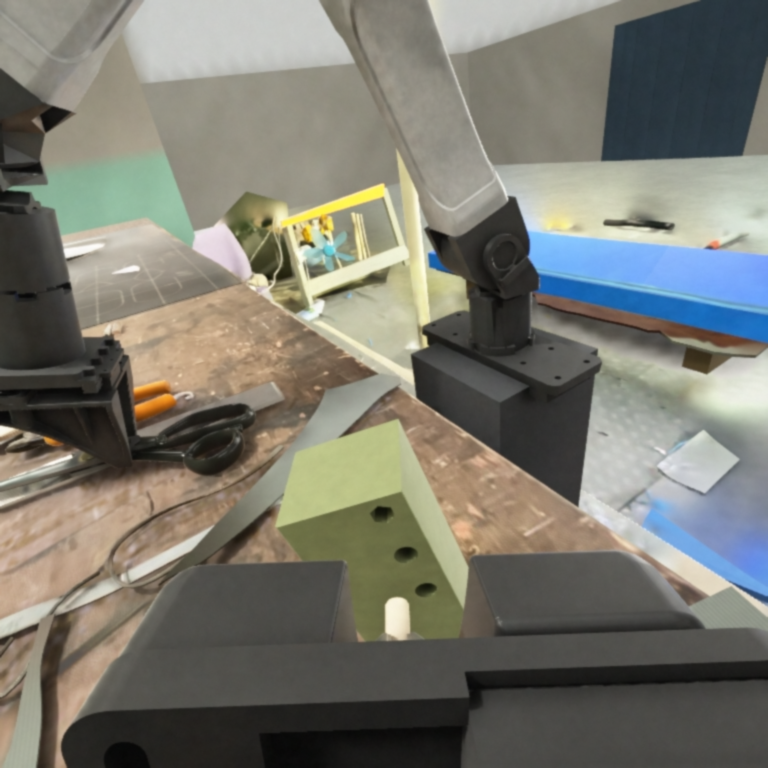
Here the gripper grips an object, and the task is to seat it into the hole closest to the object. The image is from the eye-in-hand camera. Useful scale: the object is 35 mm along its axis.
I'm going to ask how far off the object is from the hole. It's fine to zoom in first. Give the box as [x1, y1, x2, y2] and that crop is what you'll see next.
[320, 540, 460, 680]
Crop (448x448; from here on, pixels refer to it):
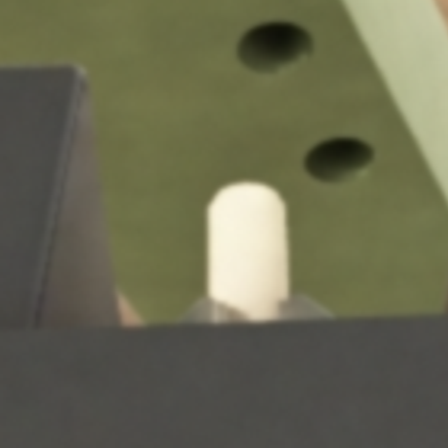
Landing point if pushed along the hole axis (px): (243, 73)
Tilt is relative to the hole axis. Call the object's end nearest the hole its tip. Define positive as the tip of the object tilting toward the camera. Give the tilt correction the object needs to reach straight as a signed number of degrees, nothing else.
-13
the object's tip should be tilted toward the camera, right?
no
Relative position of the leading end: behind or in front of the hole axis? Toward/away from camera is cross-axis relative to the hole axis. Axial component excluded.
Behind
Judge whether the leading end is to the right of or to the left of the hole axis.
Left
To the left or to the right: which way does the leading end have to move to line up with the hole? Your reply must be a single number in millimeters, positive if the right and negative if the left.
+3.9
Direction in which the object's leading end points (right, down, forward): [0.00, -0.69, 0.73]
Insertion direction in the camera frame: [0.00, -0.51, 0.86]
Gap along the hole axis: 15.1 mm
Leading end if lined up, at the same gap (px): (281, 167)
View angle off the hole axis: 53 deg
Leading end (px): (246, 192)
